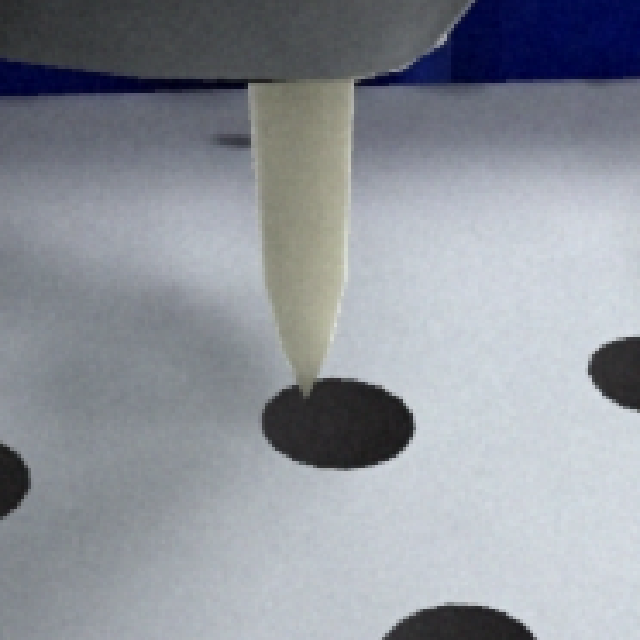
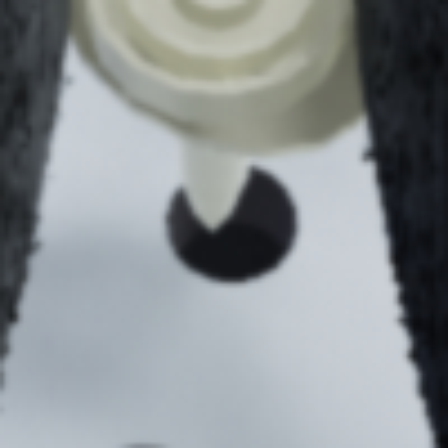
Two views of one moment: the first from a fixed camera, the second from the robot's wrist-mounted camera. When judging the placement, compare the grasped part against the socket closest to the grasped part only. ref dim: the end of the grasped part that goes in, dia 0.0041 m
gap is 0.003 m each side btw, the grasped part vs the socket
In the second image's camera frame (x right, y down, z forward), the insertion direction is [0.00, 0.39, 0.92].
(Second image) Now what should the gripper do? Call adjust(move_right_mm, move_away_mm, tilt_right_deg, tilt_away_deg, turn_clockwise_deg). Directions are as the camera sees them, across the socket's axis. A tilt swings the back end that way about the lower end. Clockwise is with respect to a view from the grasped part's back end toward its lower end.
adjust(1.6, 1.5, -1, 0, 0)
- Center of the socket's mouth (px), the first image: [339, 423]
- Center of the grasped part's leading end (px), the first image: [306, 400]
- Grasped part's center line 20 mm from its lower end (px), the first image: [302, 160]
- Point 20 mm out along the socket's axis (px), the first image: [334, 187]
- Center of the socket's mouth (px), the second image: [232, 222]
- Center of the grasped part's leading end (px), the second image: [211, 231]
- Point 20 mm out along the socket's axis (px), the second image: [231, 101]
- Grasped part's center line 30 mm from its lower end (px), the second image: [216, 37]
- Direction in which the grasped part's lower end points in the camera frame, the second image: [-0.02, 0.40, 0.92]
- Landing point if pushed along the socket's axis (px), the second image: [212, 240]
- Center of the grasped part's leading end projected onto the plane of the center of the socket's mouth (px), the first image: [306, 417]
